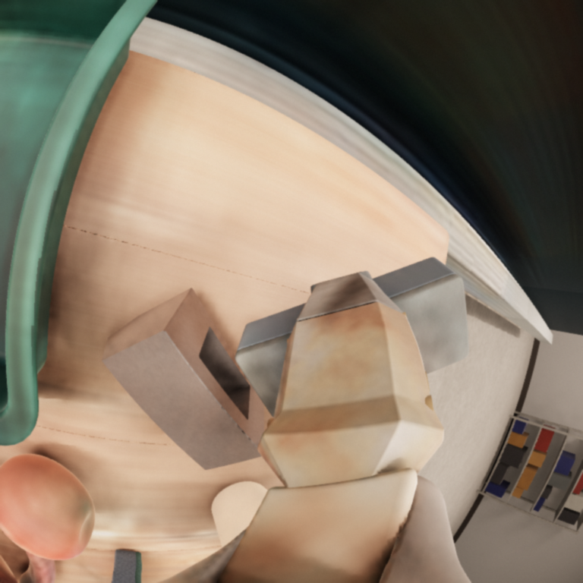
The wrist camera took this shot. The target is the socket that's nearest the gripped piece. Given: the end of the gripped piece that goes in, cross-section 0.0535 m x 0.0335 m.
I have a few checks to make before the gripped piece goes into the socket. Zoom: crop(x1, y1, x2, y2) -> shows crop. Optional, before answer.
crop(160, 160, 510, 510)
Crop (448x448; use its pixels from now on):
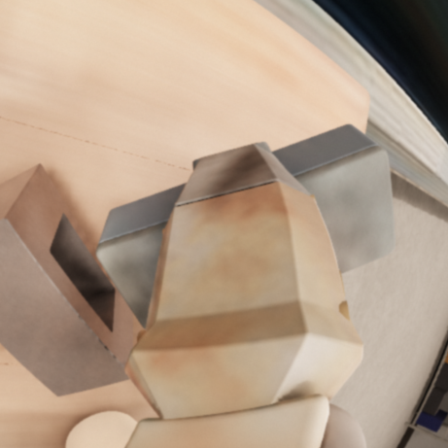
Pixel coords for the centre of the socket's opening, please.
(86, 273)
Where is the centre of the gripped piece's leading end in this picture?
(125, 272)
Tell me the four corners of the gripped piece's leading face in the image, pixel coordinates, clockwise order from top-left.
(107, 211), (150, 286), (144, 332), (92, 253)
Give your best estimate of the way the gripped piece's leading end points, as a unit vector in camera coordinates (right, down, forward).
[-0.92, 0.33, 0.19]
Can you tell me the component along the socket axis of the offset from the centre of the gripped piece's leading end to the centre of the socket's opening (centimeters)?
1.75
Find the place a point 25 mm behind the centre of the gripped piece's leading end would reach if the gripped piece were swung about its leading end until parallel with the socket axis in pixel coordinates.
(173, 253)
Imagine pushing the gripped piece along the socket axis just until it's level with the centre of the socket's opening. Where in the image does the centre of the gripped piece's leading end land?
(93, 284)
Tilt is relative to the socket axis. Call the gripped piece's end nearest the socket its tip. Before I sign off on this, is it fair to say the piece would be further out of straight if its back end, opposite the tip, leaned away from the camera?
No
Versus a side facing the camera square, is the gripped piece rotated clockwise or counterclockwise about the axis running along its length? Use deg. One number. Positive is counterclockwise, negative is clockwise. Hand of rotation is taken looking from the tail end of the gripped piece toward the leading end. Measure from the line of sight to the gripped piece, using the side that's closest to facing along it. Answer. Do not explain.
36
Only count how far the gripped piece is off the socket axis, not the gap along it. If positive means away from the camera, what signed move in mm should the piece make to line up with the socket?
-2.3 mm
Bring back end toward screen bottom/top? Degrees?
Toward screen top, 5°
